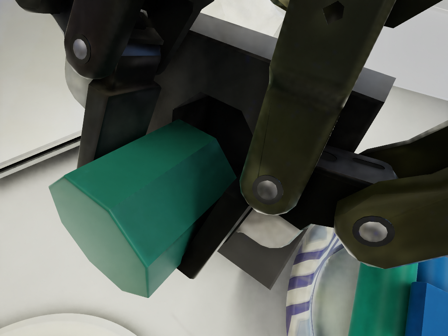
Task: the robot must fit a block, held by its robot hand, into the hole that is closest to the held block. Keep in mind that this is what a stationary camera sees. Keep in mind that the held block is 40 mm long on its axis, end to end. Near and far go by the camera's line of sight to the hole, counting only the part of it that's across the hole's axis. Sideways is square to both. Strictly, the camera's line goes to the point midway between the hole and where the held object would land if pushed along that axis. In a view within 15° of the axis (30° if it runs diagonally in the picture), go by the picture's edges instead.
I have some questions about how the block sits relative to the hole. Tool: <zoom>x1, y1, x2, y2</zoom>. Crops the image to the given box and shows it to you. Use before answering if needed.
<zoom>60, 50, 330, 320</zoom>
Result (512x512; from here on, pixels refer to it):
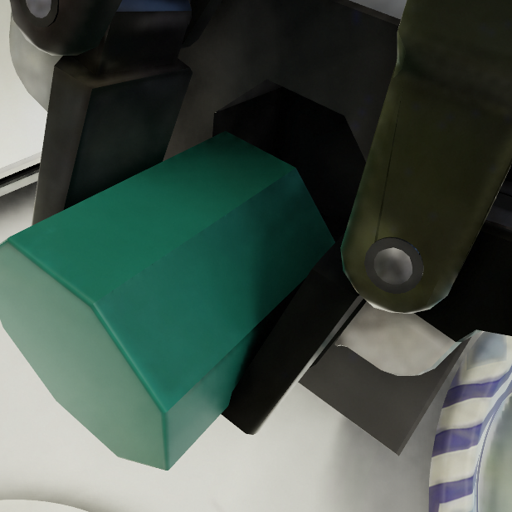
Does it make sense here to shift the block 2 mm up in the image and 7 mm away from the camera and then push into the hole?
Not yet. That move goes the wrong way. Move the block 2 mm up in the image and 7 mm toward the camera. Then push it straight in.
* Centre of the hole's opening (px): [286, 191]
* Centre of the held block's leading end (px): [251, 229]
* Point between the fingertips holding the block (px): [170, 316]
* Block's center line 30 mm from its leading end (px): [126, 321]
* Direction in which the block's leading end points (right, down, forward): [0.55, -0.46, 0.70]
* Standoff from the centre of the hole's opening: 7 mm
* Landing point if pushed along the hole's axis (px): [271, 215]
